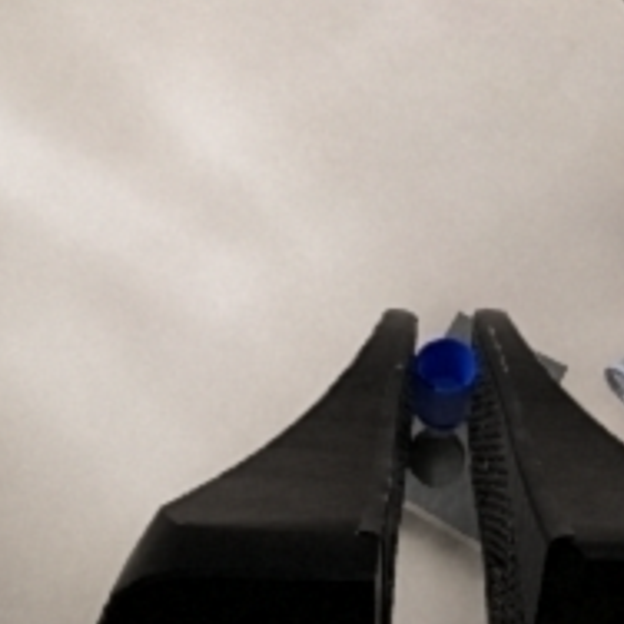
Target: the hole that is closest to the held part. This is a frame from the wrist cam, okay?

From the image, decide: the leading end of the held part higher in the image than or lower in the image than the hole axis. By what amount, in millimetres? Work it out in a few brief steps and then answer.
Lower end at (442, 410), hole at (436, 456)
Gap along the axis ≈ 34.0 mm
Pushed straight in, it lands at (438, 449)
Its miss has a component of 6.3 px up in the image
Scale that way ≈ 4.25 px/mm
Offset = 6.3 / 4.25 = 1.5 mm
Answer: 1.5 mm higher
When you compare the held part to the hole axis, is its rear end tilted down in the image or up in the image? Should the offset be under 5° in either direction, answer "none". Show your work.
Lower end at (442, 410)
10 mm back along its center line: (444, 382)
If it were straight, that would be at (443, 395)
The difference has a component of 13.0 px up in the image
At about 5.28 px/mm, that's 13.0 / 5.28 = 2.5 mm
Its rear end leans asin(2.5 / 10) = 14° that way, so its lower end points down in the image
Answer: Up
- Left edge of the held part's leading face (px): (414, 409)
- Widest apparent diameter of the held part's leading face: 55 px
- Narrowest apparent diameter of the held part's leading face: 49 px
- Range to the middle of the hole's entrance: 16.4 cm
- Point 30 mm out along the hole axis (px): (439, 423)
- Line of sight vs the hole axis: 12°
